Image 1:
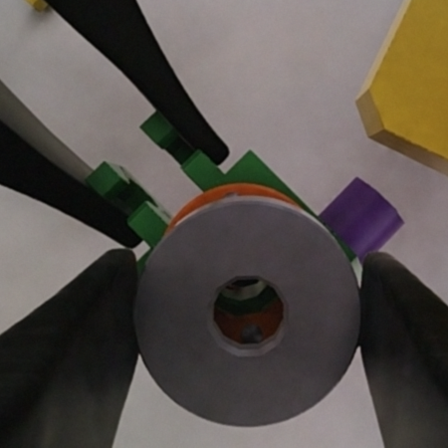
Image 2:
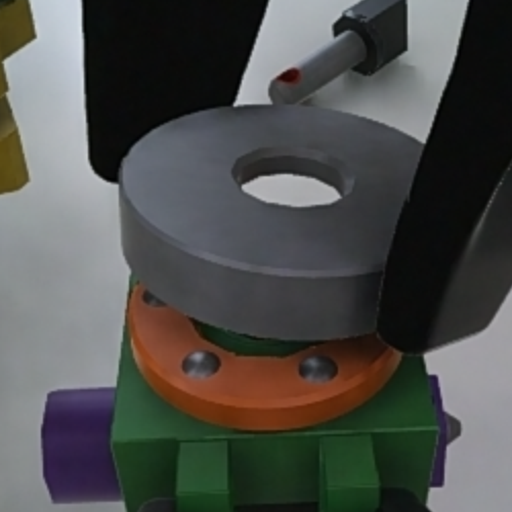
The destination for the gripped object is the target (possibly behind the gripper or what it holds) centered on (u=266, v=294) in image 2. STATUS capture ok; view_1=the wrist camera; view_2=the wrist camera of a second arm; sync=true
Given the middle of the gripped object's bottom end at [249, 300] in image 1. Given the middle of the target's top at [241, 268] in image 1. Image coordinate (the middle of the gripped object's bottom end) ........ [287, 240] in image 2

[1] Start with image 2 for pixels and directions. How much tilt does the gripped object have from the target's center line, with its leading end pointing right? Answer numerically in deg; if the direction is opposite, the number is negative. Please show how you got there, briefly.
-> Leading end at [287, 240]
10 mm back along its center line: [292, 177]
If it were straight, that would be at [285, 181]
The difference has a component of 7.2 px right
At about 7.38 px/mm, that's 7.2 / 7.38 = 1.0 mm
Its tail end leans asin(1.0 / 10) = 6° that way, so its leading end points left
Answer: -6
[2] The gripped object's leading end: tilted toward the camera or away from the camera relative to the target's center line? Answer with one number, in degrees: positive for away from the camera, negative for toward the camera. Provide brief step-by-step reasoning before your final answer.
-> If it were straight, the gripped object would be seen about 52° from end-on
It's seen about 58° from end-on
Its tail end leans 58 - 52 = 6° away from the camera, so its leading end points toward the camera
Answer: -6
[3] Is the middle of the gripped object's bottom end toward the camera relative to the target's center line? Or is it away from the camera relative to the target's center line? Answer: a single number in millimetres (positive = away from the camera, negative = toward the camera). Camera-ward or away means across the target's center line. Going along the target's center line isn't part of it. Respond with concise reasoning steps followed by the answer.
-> Leading end at [287, 240], target at [266, 294]
Gap along the axis ≈ 5.0 mm
Pushed straight on, it lands at [287, 267]
Its miss has a component of 26.8 px away from the camera
Scale that way ≈ 4.52 px/mm
Offset = 26.8 / 4.52 = 5.9 mm
Answer: +5.9
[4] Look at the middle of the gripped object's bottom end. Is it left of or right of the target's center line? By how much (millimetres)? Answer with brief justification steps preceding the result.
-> Leading end at [287, 240], target at [266, 294]
Gap along the axis ≈ 5.0 mm
Pushed straight on, it lands at [287, 267]
Its miss has a component of 22.4 px right
Scale that way ≈ 6.92 px/mm
Offset = 22.4 / 6.92 = 3.2 mm
Answer: right, 3.2 mm
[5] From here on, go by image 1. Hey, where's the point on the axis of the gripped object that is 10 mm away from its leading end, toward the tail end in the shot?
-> [248, 315]
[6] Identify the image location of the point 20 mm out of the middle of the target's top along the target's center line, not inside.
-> [238, 279]
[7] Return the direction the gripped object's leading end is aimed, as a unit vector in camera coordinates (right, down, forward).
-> [-0.02, -0.05, 1.00]
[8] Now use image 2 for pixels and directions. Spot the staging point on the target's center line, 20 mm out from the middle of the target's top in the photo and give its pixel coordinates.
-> [260, 176]
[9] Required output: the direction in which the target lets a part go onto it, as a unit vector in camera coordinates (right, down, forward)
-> [0.03, 0.72, 0.69]
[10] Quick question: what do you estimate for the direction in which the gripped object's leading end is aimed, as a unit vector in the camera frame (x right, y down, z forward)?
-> [-0.06, 0.79, 0.61]
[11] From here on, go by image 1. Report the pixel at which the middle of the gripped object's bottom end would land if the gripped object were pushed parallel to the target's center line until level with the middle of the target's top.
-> [249, 296]
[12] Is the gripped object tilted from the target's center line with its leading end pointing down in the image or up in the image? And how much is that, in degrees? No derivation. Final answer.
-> up, 8°
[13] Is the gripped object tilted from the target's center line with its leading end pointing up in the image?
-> yes
